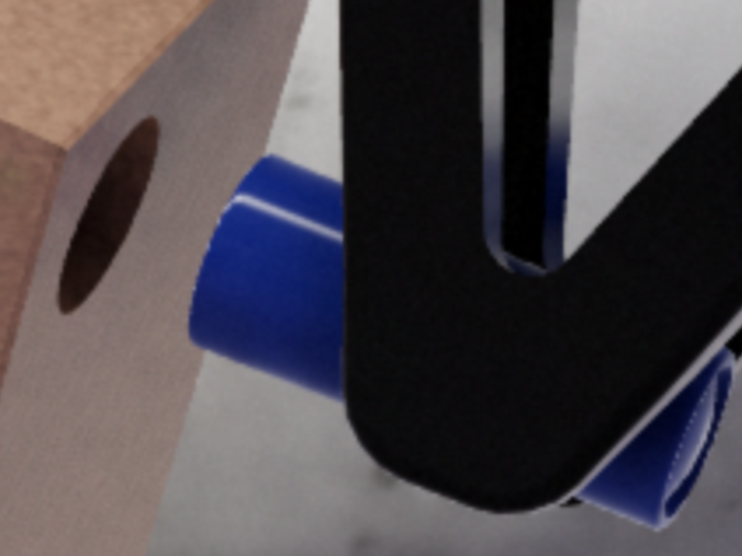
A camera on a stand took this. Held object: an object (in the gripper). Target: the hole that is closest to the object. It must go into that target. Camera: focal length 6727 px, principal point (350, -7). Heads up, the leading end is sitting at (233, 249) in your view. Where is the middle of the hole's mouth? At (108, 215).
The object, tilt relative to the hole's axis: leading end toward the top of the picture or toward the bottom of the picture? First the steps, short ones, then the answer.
Leading end at (233, 249)
30 mm back along its center line: (641, 418)
If it were straight, that would be at (636, 435)
The difference has a component of 17.0 px toward the top of the picture
At about 15.16 px/mm, that's 17.0 / 15.16 = 1.1 mm
Its rear end leans asin(1.1 / 30) = 2° that way, so its leading end points toward the bottom of the picture
Answer: Down
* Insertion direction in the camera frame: [-0.89, -0.40, 0.21]
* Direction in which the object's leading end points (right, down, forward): [-0.90, -0.36, 0.24]
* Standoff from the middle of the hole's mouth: 8.5 mm
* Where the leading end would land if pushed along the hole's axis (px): (121, 197)
